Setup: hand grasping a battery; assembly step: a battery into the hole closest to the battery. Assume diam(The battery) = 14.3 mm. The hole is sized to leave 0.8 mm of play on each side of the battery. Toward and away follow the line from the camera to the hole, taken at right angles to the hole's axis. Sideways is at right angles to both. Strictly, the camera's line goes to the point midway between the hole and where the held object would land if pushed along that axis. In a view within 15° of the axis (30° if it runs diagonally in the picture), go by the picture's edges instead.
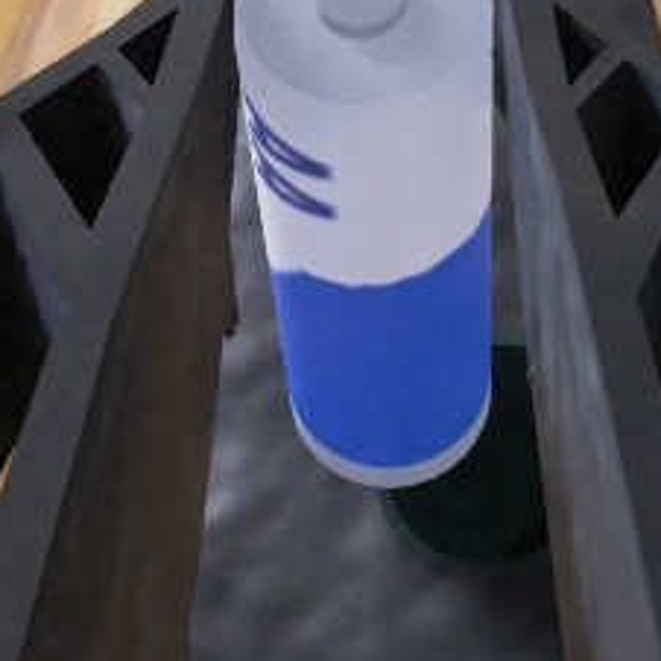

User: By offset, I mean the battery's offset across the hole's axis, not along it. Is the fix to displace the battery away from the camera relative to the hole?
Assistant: No
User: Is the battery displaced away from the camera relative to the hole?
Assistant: Yes
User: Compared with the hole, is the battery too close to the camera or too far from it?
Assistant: Too far
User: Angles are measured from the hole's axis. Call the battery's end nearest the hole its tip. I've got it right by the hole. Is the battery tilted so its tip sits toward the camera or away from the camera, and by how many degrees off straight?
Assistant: Tip away from the camera, 8°
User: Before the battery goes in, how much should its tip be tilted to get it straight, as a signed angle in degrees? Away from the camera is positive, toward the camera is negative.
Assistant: -8°
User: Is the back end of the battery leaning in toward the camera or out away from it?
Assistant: toward
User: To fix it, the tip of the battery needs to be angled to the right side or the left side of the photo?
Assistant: It needs to be angled to the right side.
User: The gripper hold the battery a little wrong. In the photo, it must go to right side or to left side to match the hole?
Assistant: Right side
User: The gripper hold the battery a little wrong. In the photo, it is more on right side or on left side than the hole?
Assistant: Left side
